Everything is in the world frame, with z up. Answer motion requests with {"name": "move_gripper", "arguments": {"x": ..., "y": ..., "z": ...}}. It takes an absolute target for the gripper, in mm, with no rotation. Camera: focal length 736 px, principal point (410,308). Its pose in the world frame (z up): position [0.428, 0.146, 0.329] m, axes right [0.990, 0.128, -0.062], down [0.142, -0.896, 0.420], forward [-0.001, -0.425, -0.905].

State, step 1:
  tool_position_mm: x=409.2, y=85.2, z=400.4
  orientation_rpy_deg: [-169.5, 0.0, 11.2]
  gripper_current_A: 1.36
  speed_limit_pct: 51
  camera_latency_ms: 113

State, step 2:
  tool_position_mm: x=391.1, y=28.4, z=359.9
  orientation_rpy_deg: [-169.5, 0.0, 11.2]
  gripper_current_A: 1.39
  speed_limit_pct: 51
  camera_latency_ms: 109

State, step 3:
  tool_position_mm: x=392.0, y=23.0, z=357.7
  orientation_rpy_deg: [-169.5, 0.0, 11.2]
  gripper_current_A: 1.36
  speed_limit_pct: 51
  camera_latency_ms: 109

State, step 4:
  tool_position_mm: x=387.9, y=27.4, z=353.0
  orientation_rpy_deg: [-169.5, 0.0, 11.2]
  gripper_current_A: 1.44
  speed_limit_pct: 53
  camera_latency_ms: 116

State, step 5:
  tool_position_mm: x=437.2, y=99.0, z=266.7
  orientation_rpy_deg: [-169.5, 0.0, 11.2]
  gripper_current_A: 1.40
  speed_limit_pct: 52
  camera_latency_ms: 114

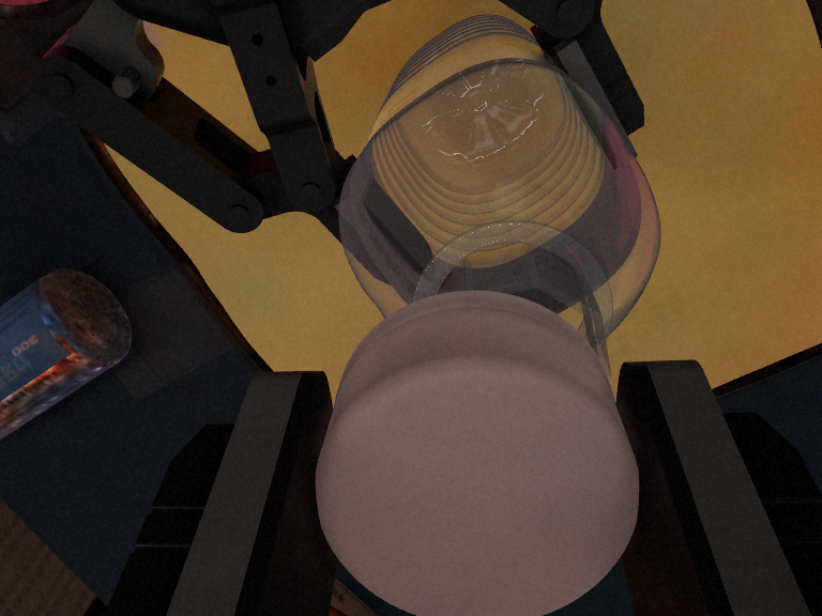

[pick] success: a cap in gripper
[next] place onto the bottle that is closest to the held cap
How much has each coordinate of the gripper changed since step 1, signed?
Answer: x=28.0, y=13.8, z=-133.7

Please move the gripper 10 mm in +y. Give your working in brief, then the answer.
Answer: Now at x=437.2, y=99.0, z=266.7
Move by x=0.0, y=10.0, z=0.0
x: 437.2 + 0.0 = 437.2
y: 99.0 + 10.0 = 109.0
z: 266.7 + 0.0 = 266.7
=> {"name": "move_gripper", "arguments": {"x": 437.2, "y": 109.0, "z": 266.7}}

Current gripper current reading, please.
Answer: 1.40 A
